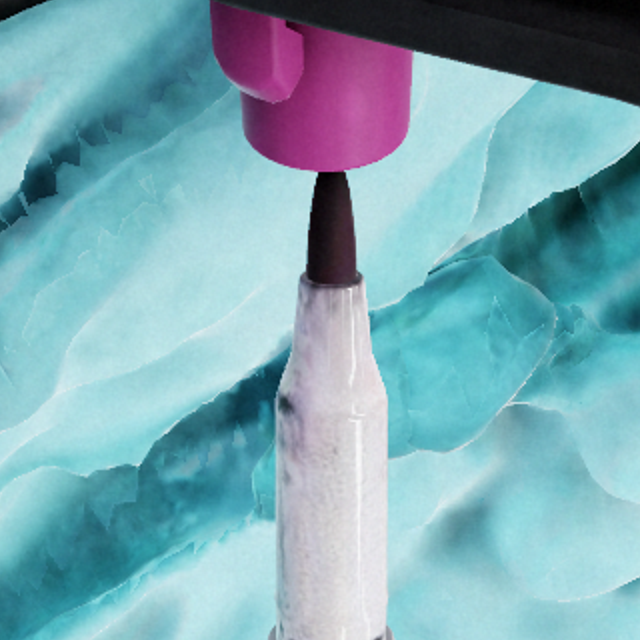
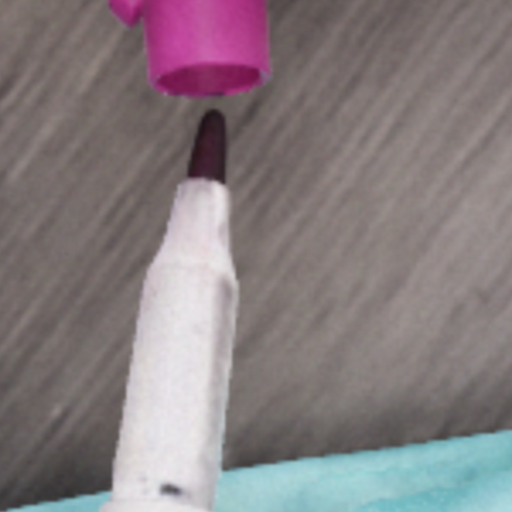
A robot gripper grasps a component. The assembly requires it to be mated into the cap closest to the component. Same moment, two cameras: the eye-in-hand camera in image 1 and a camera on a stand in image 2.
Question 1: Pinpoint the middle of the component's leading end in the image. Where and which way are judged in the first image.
[331, 165]
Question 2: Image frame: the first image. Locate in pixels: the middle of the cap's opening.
[325, 127]
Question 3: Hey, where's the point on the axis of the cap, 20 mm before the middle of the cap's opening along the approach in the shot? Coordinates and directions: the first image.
[327, 375]
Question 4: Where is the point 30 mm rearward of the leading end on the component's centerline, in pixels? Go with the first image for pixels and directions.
[330, 565]
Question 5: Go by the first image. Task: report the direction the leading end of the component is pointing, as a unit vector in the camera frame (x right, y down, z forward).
[-0.01, -0.82, -0.57]
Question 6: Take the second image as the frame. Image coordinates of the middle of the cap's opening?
[209, 81]
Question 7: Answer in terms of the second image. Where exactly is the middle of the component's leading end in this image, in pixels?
[214, 110]
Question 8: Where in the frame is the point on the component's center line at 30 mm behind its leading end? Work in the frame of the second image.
[171, 438]
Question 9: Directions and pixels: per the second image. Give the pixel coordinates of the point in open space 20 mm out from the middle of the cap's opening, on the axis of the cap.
[227, 307]
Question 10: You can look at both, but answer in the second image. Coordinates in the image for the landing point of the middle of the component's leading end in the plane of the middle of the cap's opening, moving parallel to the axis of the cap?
[212, 80]
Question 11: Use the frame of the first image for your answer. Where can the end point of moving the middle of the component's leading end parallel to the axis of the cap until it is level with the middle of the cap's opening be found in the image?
[331, 128]
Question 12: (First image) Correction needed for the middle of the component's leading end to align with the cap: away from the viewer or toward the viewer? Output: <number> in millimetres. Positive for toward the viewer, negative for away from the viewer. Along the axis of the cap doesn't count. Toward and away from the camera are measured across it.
-0.1
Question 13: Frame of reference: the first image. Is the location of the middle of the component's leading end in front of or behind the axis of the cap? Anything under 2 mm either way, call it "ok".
ok
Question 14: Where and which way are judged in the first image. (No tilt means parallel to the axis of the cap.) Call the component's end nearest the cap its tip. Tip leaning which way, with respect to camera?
Away from the camera.
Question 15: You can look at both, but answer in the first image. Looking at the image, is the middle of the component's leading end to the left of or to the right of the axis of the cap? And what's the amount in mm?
right, 0.4 mm
